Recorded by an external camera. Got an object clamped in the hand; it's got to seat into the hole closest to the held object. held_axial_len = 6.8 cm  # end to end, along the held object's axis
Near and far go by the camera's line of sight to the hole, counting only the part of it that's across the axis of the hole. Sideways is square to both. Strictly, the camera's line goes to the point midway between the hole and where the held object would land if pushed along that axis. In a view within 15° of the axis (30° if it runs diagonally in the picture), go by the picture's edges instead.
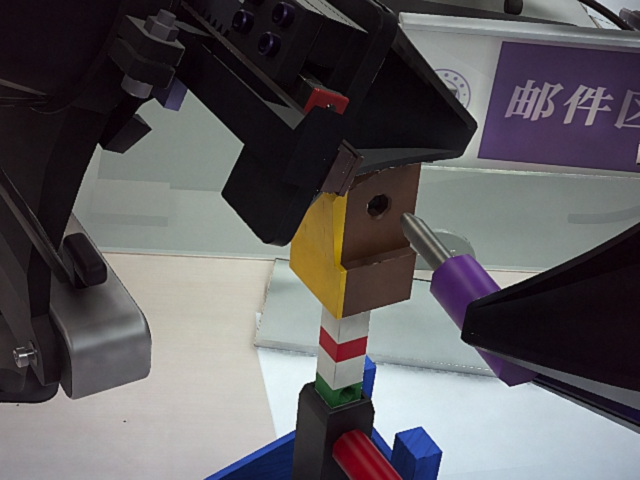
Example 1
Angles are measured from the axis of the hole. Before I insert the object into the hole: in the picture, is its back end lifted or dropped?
Dropped

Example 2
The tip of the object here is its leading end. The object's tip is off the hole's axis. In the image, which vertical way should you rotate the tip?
Down

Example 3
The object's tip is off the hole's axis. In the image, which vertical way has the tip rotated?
Up

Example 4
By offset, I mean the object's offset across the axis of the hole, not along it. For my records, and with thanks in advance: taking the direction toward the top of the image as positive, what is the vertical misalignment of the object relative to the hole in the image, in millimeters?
+3.0 mm

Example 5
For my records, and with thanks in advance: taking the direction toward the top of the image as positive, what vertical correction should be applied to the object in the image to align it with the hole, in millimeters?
-3.0 mm

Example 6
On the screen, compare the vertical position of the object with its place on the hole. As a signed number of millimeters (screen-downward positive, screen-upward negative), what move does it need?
+3.0 mm
